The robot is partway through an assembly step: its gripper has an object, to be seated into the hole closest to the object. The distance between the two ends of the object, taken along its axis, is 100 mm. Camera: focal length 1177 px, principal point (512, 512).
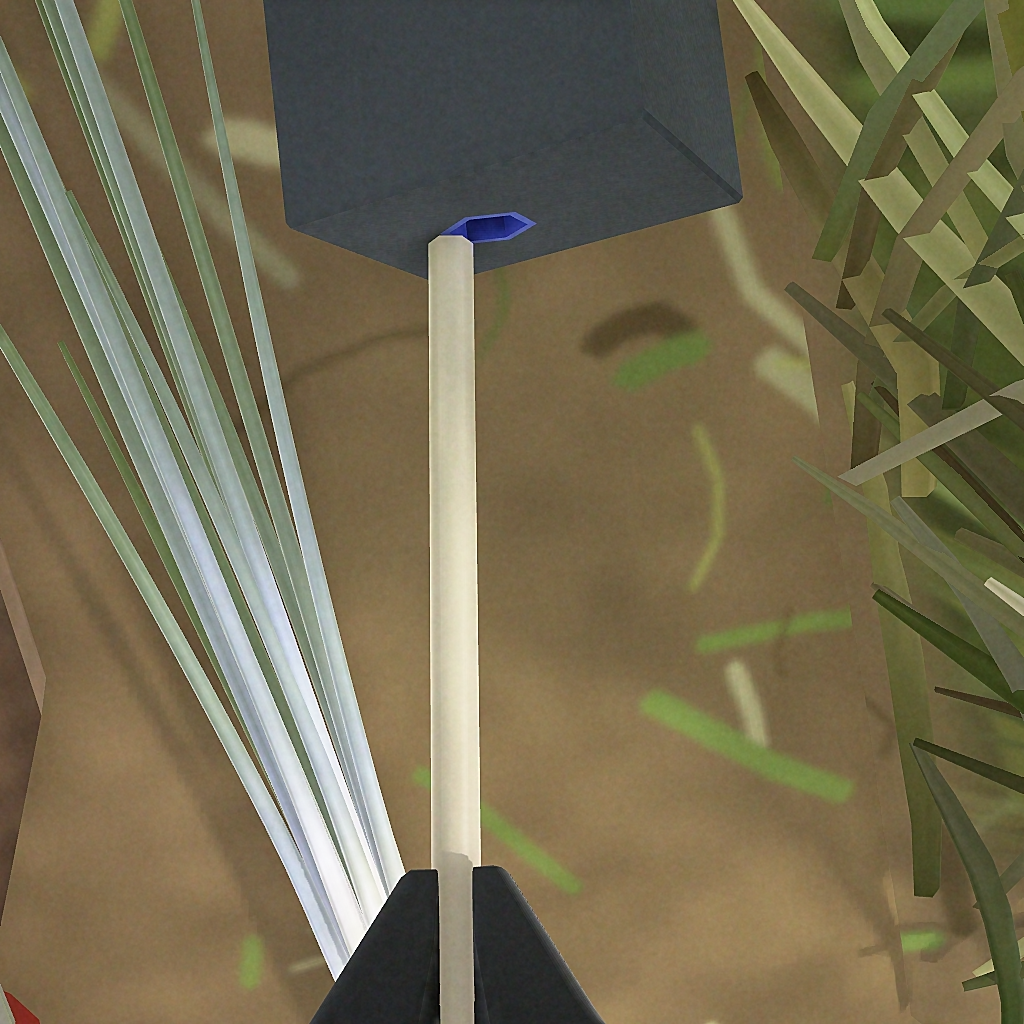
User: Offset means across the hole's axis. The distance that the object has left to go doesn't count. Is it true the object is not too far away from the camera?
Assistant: No
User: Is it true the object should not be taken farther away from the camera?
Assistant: Yes
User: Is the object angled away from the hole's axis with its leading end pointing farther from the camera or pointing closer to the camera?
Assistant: Farther
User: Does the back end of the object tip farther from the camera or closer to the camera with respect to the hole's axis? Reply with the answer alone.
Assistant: Closer
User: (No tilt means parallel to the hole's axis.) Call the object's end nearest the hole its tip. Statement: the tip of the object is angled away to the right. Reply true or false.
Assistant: true
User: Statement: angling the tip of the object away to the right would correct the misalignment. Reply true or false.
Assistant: false
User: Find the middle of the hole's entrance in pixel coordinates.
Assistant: (488, 228)
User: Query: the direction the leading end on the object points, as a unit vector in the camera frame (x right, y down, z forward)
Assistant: [-0.02, -0.98, 0.19]
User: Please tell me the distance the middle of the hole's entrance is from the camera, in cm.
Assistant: 12.8 cm
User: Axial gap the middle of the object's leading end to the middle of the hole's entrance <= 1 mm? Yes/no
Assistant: Yes
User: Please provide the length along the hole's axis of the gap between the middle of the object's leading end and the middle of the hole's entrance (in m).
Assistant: 0.0006 m
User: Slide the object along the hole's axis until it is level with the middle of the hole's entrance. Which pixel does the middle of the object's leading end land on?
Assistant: (450, 238)
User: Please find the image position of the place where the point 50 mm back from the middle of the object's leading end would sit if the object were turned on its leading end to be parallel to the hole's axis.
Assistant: (504, 711)
